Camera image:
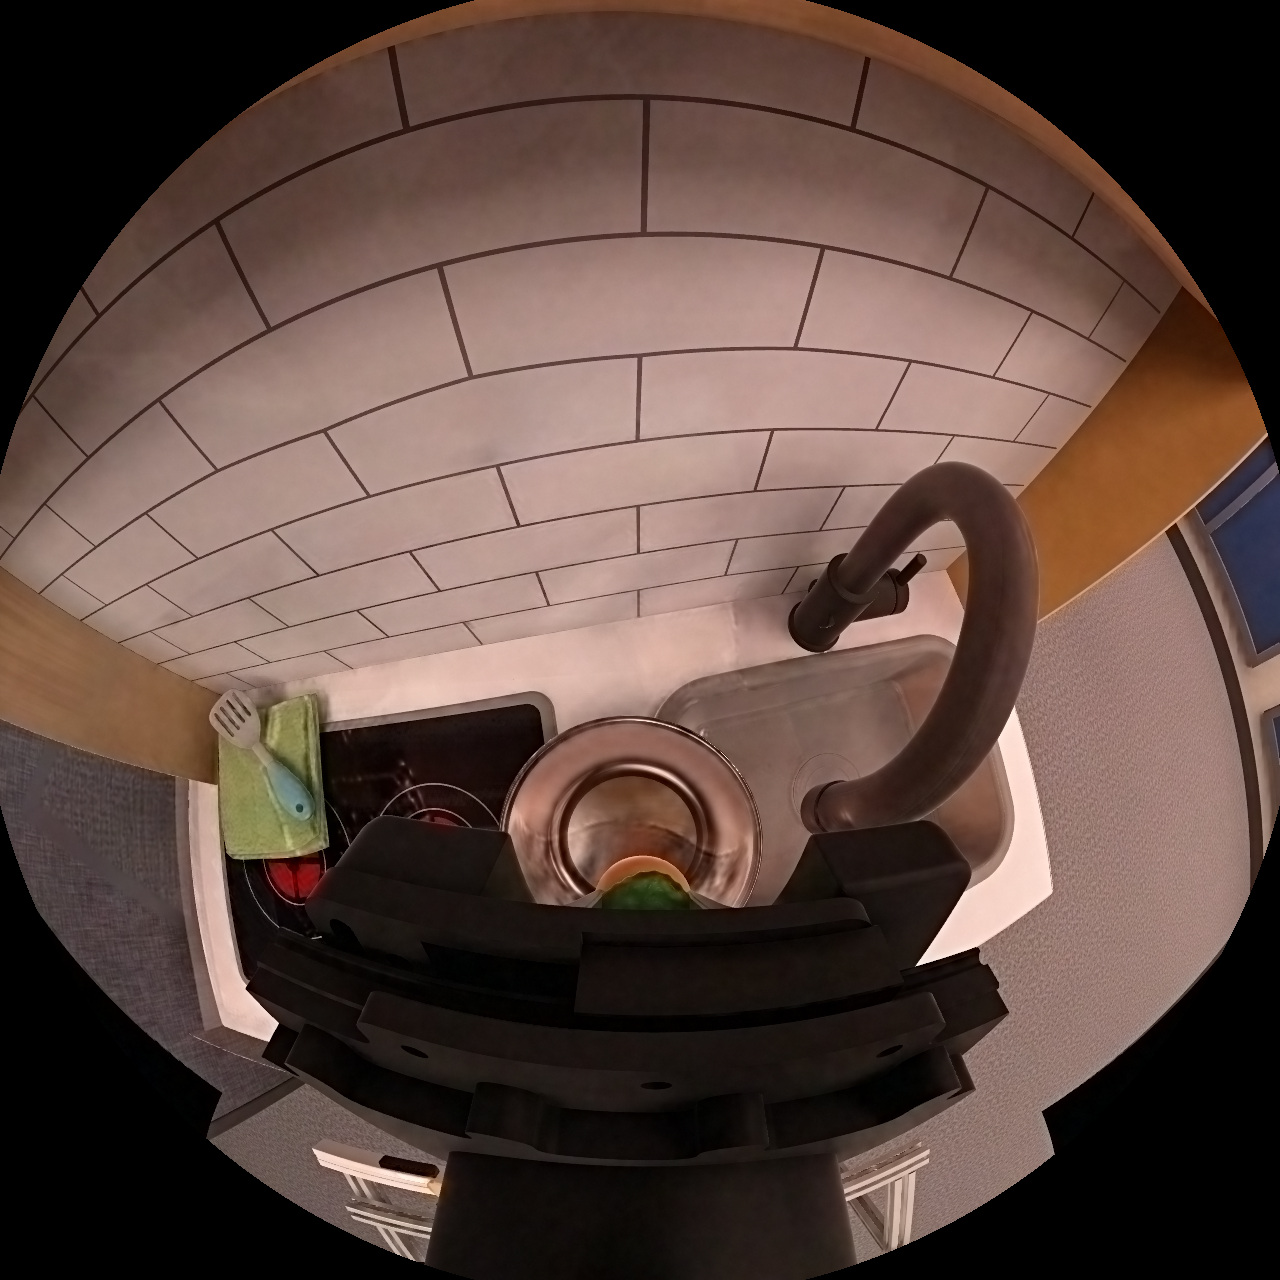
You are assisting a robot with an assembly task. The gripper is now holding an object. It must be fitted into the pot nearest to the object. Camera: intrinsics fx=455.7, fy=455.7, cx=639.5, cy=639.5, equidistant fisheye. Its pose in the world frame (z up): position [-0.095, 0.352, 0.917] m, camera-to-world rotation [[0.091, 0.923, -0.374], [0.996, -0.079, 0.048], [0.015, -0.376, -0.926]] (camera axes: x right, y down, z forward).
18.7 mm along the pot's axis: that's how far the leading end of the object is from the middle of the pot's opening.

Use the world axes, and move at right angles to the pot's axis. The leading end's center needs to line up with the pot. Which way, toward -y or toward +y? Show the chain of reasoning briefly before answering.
Move to the right ≈ -5.6 mm, along [0.09, 1.00, 0.00]
Move toward the bottom of the picture ≈ -22.2 mm, along [1.00, -0.09, 0.00]
y: -5.6 × 1.0 + -22.2 × -0.09 = -3.6 mm
Final answer: -y

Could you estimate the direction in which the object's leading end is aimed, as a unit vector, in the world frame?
[0.02, 0.02, -1.00]

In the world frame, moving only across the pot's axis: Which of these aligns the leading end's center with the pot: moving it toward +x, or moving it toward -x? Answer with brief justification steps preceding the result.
Move to the right ≈ -5.6 mm, along [0.09, 1.00, 0.00]
Move toward the bottom of the picture ≈ -22.2 mm, along [1.00, -0.09, 0.00]
x: -5.6 × 0.09 + -22.2 × 1.0 = -22.7 mm
Final answer: -x

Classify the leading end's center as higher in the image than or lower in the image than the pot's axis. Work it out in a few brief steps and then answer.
Leading end at (642, 898), pot at (629, 843)
Gap along the axis ≈ 18.7 mm
Pushed straight in, it lands at (642, 891)
Its miss has a component of 48.2 px toward the bottom of the picture
Scale that way ≈ 2.17 px/mm
Offset = 48.2 / 2.17 = 22.2 mm
Final answer: Lower

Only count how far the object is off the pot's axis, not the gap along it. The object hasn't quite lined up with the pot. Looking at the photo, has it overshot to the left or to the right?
It has overshot to the right.

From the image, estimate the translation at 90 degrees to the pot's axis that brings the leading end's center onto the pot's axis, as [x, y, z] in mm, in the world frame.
[-22.6, -3.6, 0.0]

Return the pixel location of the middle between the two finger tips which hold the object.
(642, 900)

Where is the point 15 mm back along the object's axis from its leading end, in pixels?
(642, 904)

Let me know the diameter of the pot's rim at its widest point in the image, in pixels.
252

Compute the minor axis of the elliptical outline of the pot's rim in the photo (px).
238

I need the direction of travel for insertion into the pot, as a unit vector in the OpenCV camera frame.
[-0.01, 0.38, 0.93]

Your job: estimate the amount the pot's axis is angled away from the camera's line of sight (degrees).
3

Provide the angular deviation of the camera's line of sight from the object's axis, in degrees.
9

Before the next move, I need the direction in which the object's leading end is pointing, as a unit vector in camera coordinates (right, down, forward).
[0.01, 0.39, 0.92]
